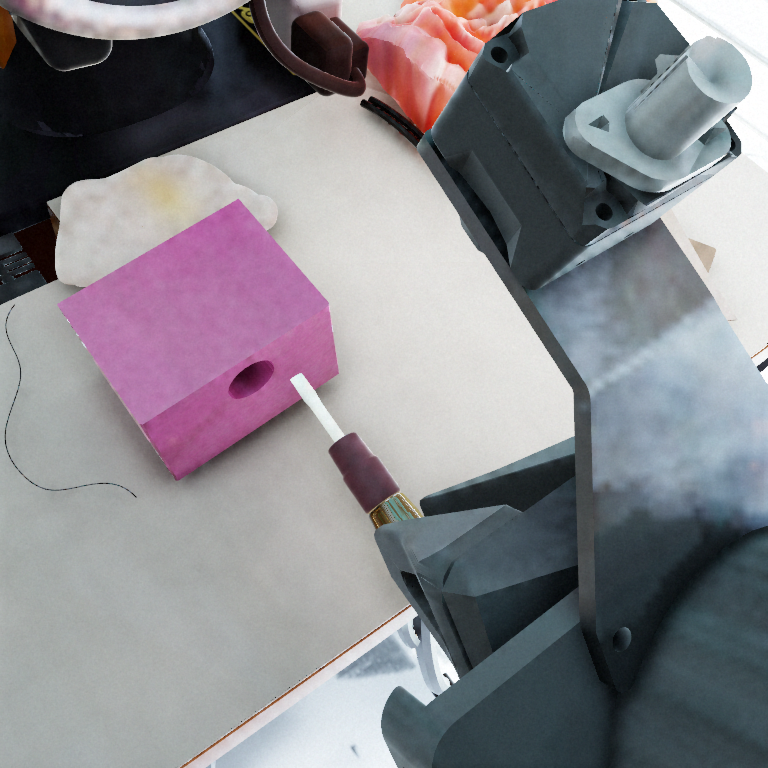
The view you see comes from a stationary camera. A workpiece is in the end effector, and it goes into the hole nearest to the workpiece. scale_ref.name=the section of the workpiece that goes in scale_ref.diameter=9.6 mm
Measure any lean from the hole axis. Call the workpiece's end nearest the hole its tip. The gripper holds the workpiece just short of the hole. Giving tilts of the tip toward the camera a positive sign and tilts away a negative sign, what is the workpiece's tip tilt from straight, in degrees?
+9°

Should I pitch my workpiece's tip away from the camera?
Yes.

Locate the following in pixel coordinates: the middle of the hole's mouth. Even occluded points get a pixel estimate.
(251, 379)

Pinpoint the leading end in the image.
(295, 376)

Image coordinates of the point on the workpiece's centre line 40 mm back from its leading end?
(380, 496)

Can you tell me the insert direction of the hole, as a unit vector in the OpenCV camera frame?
[-0.60, -0.70, 0.38]

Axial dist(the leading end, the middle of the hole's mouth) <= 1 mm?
No

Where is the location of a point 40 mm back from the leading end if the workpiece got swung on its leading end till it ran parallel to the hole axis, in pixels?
(384, 486)

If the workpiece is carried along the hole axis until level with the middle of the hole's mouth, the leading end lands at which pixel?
(278, 354)
